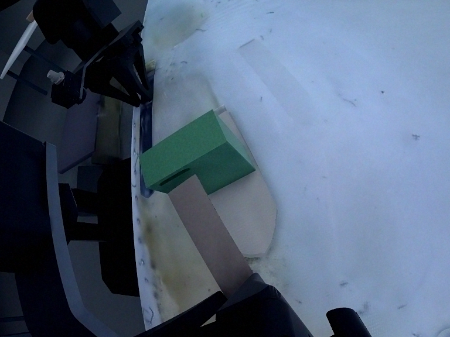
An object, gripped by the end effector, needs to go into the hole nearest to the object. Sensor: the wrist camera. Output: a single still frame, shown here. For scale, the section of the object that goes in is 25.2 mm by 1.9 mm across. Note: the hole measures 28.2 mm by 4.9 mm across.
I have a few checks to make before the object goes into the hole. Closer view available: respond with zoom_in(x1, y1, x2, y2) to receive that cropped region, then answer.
zoom_in(80, 117, 300, 337)
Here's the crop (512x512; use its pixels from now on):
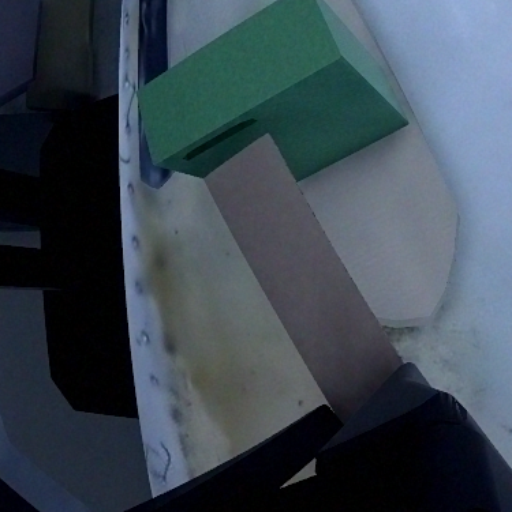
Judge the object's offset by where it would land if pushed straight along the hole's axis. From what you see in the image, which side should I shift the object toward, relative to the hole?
The left
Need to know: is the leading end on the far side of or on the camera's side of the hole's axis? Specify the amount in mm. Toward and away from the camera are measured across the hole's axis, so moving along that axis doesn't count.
Camera's side, 6.2 mm
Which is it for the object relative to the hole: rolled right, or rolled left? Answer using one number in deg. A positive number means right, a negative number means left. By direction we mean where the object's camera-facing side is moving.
1
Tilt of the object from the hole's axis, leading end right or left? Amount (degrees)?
Left, 9°
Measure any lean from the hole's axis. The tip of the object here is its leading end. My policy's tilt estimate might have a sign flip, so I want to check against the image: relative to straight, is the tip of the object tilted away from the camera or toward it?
The tip is tilted toward the camera.
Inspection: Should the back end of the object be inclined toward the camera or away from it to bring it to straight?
The back end should be inclined 2° toward the camera.
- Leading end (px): (235, 156)
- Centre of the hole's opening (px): (217, 139)
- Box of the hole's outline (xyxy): [183, 118, 256, 160]
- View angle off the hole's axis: 65°
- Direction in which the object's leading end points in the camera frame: [-0.50, -0.81, 0.30]
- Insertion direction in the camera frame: [-0.36, -0.85, 0.38]
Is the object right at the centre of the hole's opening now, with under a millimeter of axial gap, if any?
No
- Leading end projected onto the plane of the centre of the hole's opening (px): (225, 128)
